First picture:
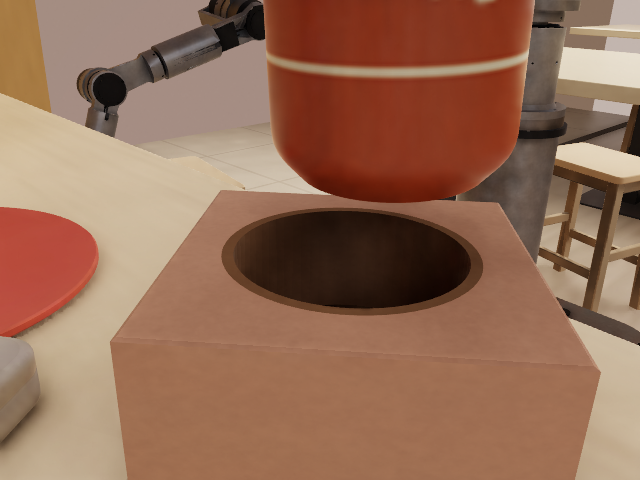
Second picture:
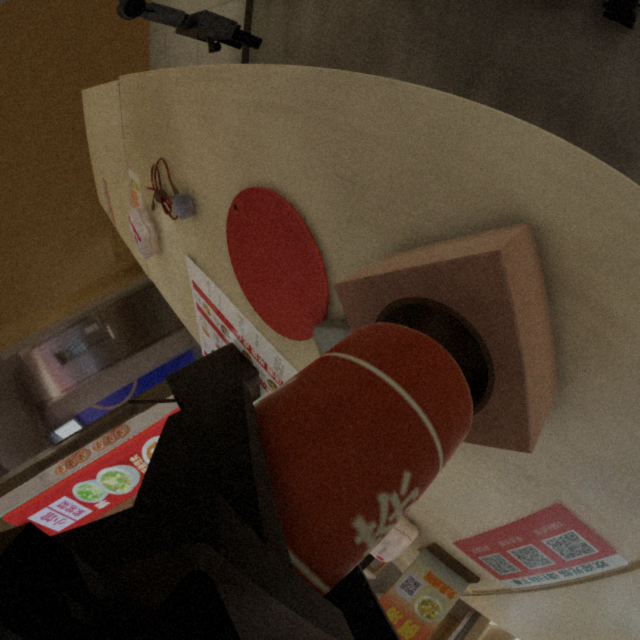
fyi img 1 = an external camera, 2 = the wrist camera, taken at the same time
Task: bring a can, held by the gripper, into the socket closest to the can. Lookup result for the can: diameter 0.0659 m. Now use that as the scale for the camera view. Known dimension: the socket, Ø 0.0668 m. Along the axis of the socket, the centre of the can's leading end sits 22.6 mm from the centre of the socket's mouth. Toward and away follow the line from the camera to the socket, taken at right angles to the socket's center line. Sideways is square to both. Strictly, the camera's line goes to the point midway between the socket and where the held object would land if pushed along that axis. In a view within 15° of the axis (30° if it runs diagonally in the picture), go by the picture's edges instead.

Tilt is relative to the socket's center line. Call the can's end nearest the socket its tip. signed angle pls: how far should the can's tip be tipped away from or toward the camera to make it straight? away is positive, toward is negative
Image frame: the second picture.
+3.8°

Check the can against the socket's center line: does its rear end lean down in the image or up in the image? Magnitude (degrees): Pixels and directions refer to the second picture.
Down, 1.0°

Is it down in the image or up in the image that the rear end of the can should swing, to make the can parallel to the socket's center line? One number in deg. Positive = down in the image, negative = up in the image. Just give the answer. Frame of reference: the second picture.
-1.0

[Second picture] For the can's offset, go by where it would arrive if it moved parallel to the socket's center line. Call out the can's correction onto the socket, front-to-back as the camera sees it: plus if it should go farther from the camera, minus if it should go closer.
+12.2 mm
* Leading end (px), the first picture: (390, 169)
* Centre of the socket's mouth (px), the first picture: (351, 251)
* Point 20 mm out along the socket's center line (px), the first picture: (354, 184)
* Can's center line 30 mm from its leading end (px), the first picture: (394, 59)
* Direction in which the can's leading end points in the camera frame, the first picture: [0.02, 0.90, 0.43]
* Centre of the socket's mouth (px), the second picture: (428, 363)
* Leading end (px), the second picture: (416, 377)
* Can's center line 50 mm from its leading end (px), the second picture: (337, 454)
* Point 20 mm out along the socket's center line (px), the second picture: (406, 385)
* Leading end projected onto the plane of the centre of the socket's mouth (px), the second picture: (441, 351)
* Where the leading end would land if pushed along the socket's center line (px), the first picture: (385, 243)
